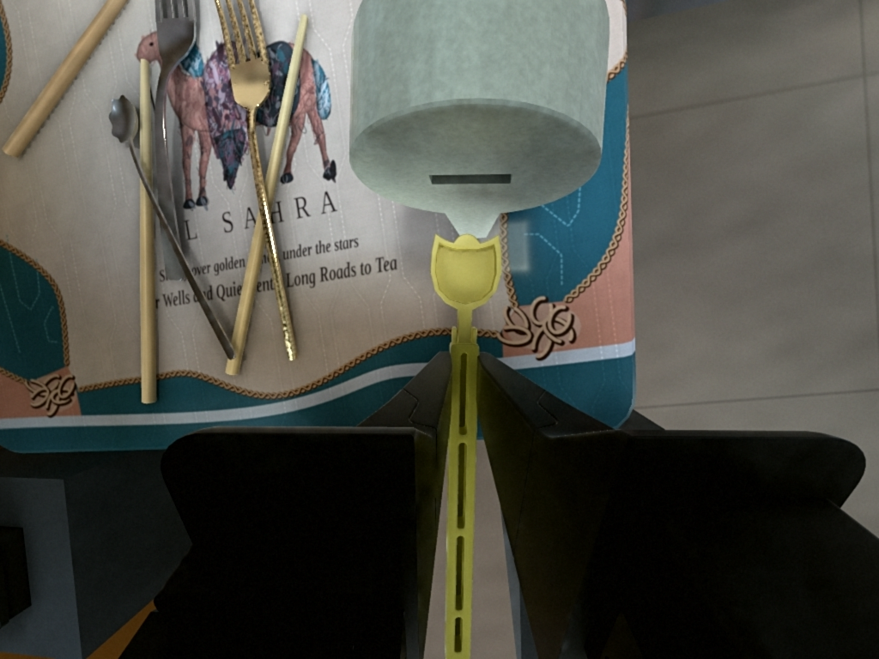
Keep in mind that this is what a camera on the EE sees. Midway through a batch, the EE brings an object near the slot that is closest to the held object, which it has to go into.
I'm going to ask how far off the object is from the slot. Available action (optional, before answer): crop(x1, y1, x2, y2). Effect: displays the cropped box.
crop(240, 70, 670, 500)
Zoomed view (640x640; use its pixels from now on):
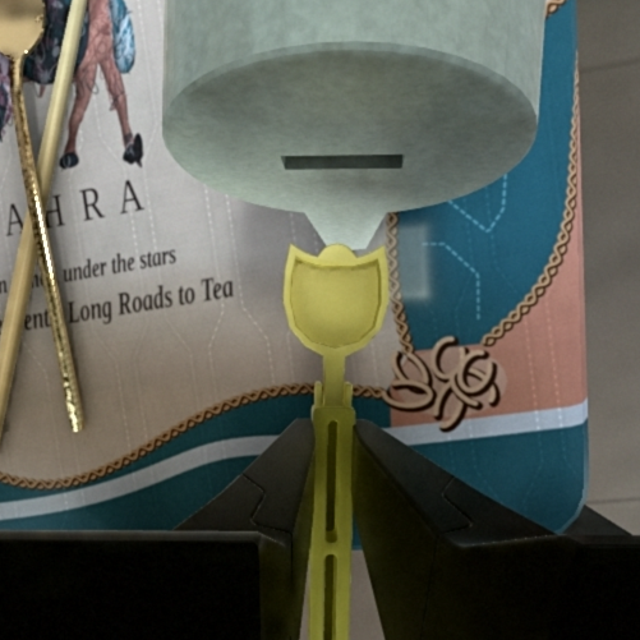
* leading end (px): [336, 244]
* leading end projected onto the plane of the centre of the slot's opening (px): [339, 165]

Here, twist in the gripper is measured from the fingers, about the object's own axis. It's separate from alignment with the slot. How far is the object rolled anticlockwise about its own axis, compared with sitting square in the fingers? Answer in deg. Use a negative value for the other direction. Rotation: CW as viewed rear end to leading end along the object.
-1
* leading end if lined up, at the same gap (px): [338, 243]

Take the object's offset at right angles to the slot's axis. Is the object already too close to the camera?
No

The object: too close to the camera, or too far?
Too far

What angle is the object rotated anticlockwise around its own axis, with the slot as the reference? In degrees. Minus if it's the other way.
-8

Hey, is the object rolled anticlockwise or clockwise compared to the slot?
clockwise

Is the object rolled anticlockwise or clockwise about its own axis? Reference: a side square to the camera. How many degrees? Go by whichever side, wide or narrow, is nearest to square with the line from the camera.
clockwise, 6°

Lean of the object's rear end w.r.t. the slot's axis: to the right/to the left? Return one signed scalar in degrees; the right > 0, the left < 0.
1

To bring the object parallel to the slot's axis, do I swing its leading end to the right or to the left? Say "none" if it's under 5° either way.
none
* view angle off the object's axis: 81°
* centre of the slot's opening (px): [342, 162]

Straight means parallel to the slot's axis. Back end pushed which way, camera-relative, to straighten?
Toward the camera.

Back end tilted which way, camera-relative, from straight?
Away from the camera.
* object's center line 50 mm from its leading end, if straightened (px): [326, 472]
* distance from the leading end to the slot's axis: 1.6 mm
